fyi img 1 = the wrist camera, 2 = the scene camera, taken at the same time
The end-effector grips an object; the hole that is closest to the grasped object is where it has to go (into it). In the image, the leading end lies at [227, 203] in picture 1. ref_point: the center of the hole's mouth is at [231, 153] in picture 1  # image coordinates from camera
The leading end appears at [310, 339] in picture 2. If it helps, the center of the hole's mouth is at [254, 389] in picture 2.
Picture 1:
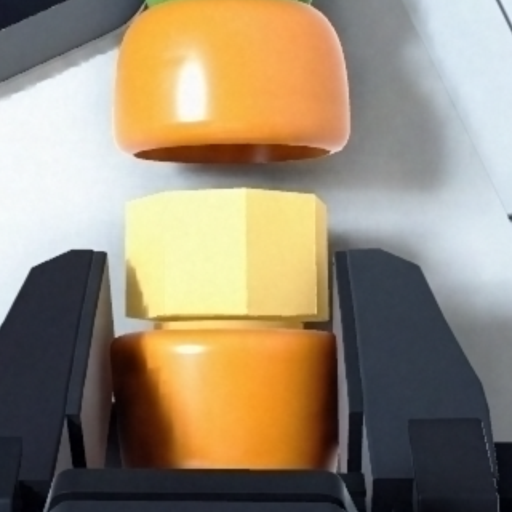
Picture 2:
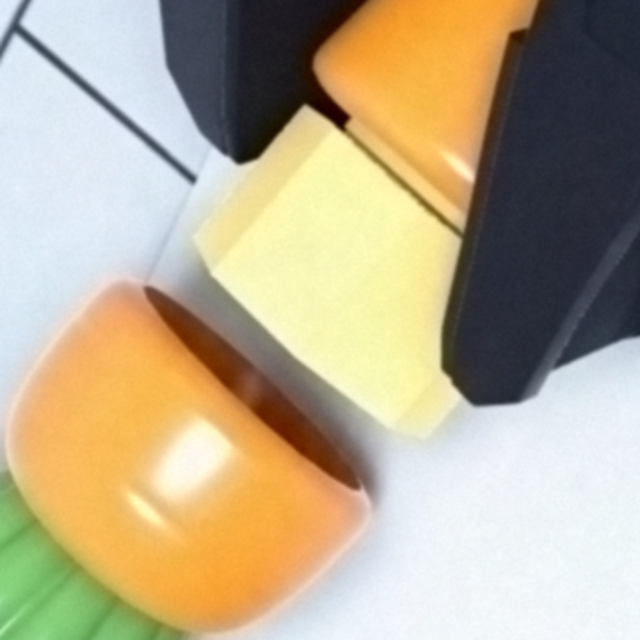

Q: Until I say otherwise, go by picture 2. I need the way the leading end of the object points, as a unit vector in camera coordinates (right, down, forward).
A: [-0.66, 0.74, 0.14]
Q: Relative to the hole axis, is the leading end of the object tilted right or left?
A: right
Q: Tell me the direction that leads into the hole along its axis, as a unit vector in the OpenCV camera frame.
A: [-0.69, 0.72, 0.06]
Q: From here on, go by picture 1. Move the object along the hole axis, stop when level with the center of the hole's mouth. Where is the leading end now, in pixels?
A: [226, 153]
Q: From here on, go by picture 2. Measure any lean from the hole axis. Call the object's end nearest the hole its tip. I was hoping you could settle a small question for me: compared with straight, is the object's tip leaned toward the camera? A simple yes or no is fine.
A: No
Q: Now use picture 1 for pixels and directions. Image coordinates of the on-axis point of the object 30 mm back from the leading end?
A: [228, 399]
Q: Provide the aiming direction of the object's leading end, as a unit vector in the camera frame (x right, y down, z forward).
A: [0.00, -0.99, 0.14]
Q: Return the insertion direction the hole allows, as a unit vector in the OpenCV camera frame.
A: [-0.01, -1.00, 0.05]
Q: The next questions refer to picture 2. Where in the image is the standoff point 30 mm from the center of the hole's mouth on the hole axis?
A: [455, 178]
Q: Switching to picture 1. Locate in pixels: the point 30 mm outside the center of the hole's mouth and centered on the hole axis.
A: [233, 347]
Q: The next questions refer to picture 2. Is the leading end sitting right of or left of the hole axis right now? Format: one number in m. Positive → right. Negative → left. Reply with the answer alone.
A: 0.0006
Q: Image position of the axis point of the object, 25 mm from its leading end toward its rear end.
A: [472, 154]
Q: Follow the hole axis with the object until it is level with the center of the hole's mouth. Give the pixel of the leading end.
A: [258, 393]
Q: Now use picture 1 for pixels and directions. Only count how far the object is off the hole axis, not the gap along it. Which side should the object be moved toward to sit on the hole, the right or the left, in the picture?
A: right
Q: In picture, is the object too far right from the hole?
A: No
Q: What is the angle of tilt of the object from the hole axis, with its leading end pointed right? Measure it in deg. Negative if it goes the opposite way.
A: 0
